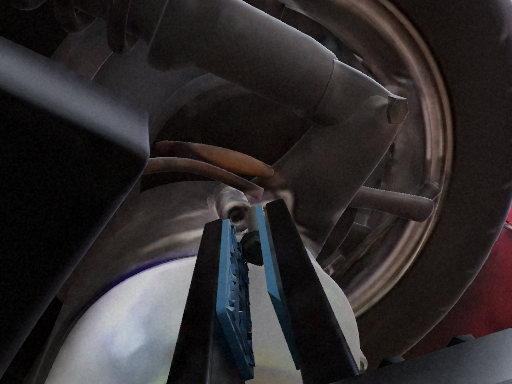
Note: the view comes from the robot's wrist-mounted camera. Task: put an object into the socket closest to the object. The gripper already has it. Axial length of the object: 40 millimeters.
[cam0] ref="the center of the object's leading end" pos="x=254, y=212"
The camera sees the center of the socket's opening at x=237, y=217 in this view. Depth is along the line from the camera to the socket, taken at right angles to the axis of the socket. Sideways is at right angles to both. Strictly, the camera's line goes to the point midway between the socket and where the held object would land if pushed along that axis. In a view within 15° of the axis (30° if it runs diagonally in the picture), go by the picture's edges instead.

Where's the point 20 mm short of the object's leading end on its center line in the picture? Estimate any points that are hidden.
x=256, y=230

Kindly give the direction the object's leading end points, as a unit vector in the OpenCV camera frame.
[-0.03, -0.28, 0.96]

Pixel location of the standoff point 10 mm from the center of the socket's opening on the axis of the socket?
x=241, y=227

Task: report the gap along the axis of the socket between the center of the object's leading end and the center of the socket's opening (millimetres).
10.9

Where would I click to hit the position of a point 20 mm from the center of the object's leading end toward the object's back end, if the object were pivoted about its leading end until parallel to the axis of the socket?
x=266, y=234

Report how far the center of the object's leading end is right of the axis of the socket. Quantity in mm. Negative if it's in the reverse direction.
7.5

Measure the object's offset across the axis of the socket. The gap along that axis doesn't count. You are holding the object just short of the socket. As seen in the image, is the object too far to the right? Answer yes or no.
Yes

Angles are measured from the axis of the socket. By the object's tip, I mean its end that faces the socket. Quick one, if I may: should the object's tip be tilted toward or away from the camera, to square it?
Toward

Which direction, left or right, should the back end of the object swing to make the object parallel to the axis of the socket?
right

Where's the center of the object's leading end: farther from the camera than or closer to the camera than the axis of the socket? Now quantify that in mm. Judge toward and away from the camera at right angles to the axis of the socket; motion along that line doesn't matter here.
4.0 mm closer
